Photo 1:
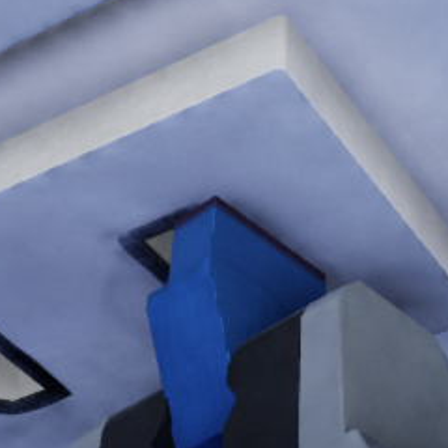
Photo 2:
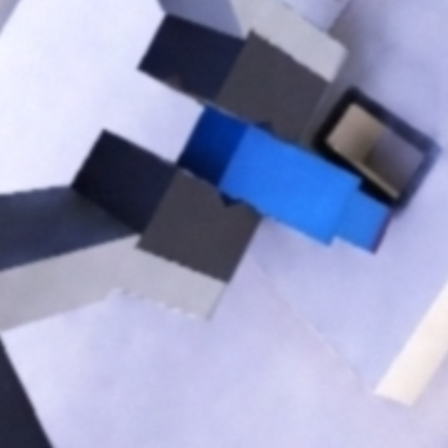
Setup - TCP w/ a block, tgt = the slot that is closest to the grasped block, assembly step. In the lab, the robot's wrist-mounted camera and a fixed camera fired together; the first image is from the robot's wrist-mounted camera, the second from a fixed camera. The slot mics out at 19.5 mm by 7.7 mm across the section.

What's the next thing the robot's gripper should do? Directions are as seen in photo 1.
Twist the block 11° clockwise, as seen from its back end. Move the block 4.4 mm to the left and 10.4 mm away from the viewer. Then push it straight in.
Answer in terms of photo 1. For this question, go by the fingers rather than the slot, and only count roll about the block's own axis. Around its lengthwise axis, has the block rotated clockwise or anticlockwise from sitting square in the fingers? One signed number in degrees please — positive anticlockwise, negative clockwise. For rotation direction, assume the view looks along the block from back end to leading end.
0
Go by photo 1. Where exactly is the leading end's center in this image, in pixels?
[251, 249]
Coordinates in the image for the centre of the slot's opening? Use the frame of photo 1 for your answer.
[212, 277]
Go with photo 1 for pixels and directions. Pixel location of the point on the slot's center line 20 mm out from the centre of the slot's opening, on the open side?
[200, 423]
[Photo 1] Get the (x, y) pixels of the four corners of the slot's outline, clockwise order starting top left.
[140, 242], [194, 220], [281, 310], [229, 329]
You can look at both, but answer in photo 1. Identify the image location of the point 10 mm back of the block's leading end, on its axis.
[249, 320]
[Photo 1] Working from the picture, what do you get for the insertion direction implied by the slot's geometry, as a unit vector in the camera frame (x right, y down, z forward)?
[0.00, -0.64, 0.77]
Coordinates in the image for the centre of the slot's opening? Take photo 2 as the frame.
[371, 147]
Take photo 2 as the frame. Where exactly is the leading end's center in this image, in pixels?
[341, 211]
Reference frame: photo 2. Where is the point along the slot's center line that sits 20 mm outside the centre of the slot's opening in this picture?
[286, 93]
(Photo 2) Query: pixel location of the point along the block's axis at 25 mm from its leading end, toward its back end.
[219, 149]
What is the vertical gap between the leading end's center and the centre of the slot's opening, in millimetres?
4.0 mm
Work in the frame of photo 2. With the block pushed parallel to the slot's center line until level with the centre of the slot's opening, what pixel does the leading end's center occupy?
[357, 220]
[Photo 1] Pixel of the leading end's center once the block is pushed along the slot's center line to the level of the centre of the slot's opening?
[253, 222]
